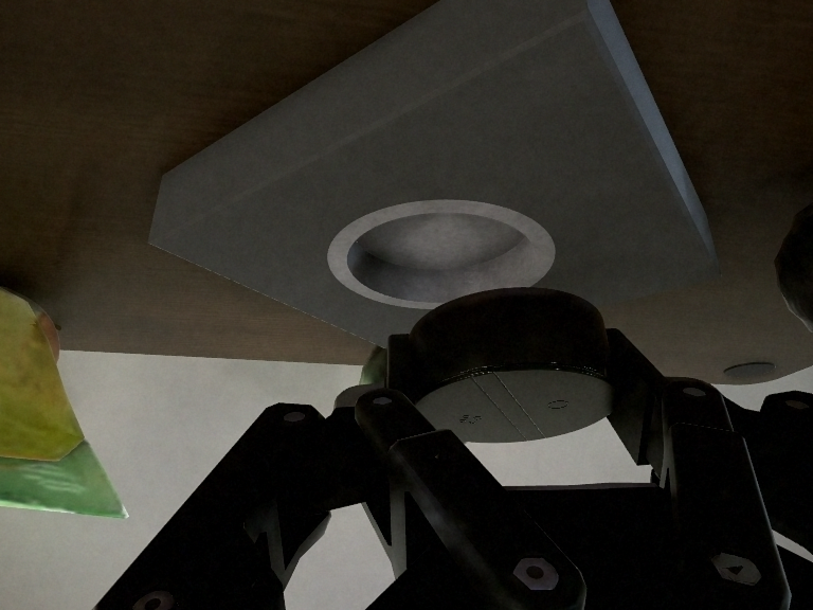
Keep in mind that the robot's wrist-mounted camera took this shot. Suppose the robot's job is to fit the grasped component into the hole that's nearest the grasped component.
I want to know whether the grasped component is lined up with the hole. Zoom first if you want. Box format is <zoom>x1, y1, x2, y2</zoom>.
<zoom>333, 70, 813, 550</zoom>
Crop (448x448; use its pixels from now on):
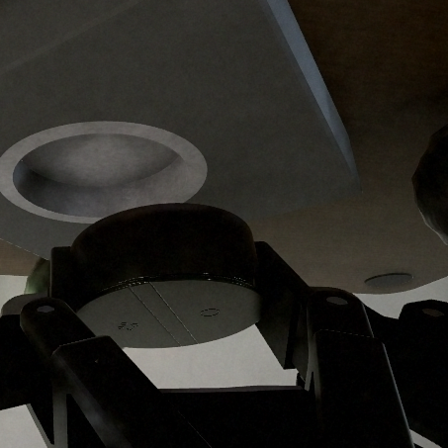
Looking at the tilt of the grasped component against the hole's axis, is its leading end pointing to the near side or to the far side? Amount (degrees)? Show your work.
Leading end at (159, 251)
20 mm back along its center line: (166, 312)
If it were straight, that would be at (163, 314)
The difference has a component of 2.0 px to the near side
At about 0.85 px/mm, that's 2.0 / 0.85 = 2.4 mm
Its rear end leans asin(2.4 / 20) = 7° that way, so its leading end points to the far side
=> 7° to the far side
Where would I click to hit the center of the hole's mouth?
(99, 181)
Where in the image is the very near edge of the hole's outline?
(92, 133)
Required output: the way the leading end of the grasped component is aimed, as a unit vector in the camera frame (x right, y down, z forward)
[-0.02, -0.86, 0.52]
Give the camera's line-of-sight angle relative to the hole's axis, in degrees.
62
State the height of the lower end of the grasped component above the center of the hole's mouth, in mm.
25.8
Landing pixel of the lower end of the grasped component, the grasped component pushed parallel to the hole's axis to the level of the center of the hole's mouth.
(154, 177)
